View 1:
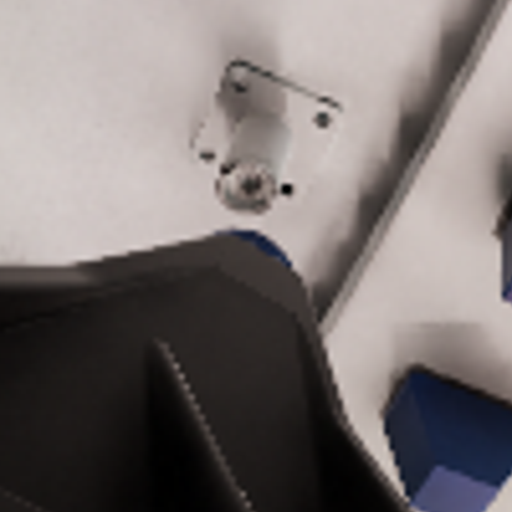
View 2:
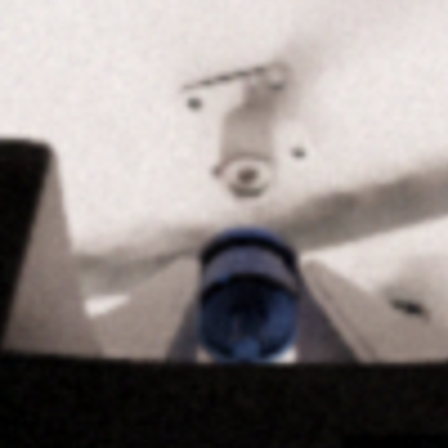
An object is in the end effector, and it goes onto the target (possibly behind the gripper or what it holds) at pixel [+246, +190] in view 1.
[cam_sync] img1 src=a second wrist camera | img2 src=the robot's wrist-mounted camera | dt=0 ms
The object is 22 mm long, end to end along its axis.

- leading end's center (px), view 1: [243, 280]
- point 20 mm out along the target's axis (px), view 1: [219, 269]
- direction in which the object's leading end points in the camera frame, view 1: [0.40, -0.17, 0.90]
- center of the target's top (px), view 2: [248, 180]
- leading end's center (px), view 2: [246, 274]
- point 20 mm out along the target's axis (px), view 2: [250, 260]
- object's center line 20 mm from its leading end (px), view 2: [248, 341]
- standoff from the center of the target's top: 17.8 mm
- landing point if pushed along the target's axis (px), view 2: [244, 202]
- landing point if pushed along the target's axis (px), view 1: [265, 209]

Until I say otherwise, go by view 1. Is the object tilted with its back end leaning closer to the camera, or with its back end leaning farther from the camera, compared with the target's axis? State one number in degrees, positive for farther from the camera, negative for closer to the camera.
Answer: -5

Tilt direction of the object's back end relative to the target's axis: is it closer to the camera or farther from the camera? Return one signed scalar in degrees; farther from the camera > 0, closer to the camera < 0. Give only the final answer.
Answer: -5

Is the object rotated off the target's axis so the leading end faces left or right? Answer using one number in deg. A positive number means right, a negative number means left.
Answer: 11

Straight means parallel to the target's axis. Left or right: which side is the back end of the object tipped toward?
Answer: Left

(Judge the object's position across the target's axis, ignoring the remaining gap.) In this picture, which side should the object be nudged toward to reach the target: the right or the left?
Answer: It should be nudged toward the left.

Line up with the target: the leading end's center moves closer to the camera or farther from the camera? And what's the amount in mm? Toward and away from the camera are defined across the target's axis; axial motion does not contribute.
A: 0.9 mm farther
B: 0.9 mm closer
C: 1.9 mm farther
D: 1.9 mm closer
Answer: D

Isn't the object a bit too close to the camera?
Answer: No

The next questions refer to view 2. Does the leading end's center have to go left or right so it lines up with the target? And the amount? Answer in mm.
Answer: right, 0.5 mm

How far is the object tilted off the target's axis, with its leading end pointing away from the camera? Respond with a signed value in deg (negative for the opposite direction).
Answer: 12

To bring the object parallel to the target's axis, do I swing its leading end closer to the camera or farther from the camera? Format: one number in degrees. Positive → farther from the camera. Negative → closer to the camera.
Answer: -12
